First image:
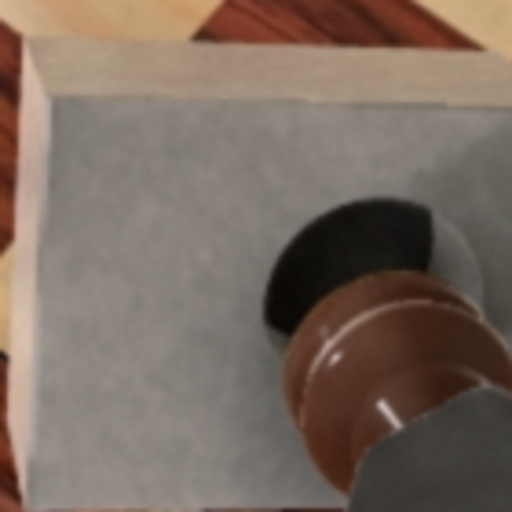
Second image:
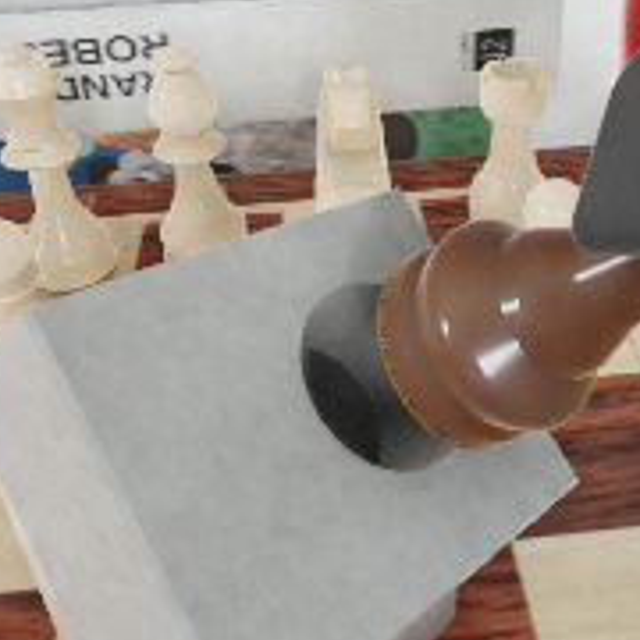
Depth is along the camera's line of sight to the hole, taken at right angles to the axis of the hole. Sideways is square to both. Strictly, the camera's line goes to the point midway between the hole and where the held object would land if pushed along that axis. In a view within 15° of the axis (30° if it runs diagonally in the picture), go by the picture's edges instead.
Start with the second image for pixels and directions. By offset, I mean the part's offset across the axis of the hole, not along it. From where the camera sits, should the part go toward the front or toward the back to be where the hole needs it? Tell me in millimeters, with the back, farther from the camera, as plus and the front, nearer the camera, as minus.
+1.4 mm
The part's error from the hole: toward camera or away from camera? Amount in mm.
Toward camera, 1.4 mm.
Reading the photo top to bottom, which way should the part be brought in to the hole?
Toward the top
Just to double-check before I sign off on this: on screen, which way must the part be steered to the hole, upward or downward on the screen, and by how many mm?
Upward, 1.5 mm
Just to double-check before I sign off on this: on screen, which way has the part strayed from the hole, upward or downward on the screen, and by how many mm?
Downward, 1.5 mm
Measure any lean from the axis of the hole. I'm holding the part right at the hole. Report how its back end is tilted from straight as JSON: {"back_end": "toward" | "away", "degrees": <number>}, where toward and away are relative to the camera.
{"back_end": "away", "degrees": 3}
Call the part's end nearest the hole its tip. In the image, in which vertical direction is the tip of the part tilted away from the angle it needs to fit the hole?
Up
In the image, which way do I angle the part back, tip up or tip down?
Tip down
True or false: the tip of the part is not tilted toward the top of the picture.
False
